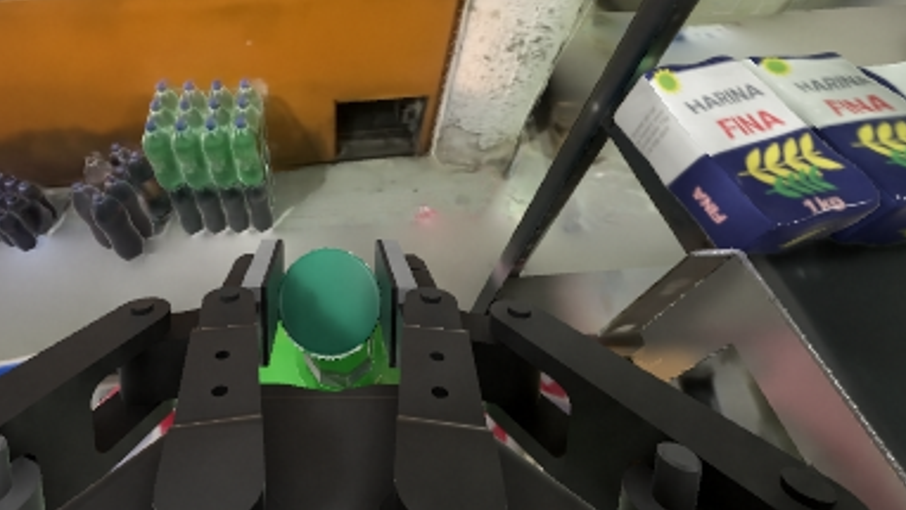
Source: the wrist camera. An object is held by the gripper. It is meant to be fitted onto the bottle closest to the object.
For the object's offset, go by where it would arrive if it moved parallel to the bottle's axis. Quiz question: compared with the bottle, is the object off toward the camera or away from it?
Away from it

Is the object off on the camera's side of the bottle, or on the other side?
the other side

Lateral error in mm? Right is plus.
-3.2 mm

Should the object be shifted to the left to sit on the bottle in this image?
No

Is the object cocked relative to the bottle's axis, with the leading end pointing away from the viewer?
yes

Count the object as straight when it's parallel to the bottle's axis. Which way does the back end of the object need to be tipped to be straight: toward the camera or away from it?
The back end needs to be tipped away from the camera.
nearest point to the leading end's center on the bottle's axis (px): (339, 312)
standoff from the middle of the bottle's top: 21.9 mm
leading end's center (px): (329, 305)
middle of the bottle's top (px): (339, 338)
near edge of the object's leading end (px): (329, 359)
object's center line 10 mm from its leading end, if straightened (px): (328, 291)
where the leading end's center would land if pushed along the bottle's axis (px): (330, 332)
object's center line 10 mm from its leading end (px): (329, 301)
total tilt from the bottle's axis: 17 deg
